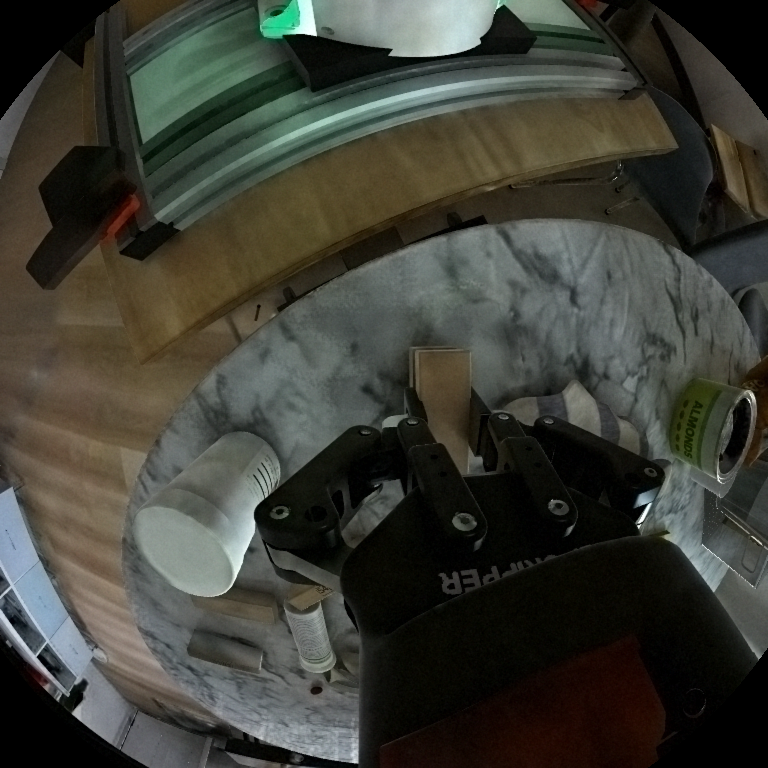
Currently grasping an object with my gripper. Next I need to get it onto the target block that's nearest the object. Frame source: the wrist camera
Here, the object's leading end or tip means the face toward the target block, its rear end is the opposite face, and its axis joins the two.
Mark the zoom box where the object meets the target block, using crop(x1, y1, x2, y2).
crop(310, 260, 560, 510)
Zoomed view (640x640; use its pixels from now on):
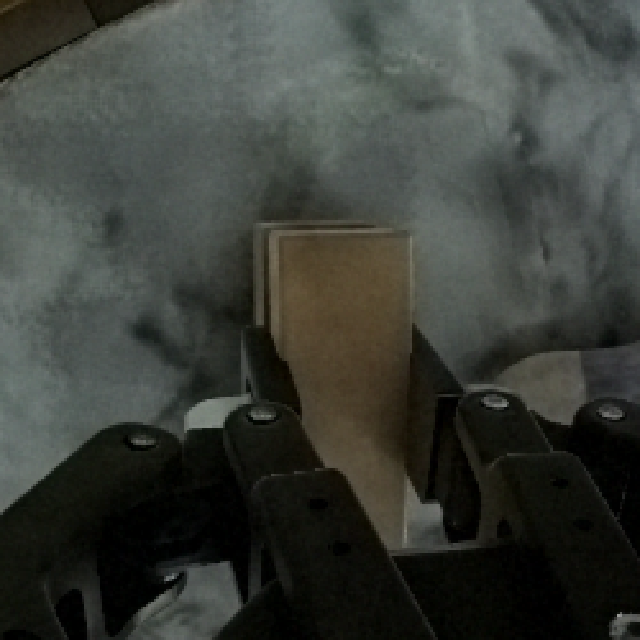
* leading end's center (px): (332, 416)
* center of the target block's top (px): (321, 397)
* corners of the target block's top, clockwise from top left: (262, 225), (379, 223), (370, 547), (264, 556)
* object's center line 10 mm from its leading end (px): (342, 430)
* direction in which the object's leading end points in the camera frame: [-0.03, -0.15, 0.99]
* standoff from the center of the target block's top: 12.2 mm
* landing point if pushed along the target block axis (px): (319, 399)
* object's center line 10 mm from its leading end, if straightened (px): (344, 432)
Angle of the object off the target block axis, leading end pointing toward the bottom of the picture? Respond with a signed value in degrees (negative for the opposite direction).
+2
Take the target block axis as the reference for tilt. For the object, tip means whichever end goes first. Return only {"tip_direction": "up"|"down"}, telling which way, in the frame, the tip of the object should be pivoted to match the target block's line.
{"tip_direction": "up"}
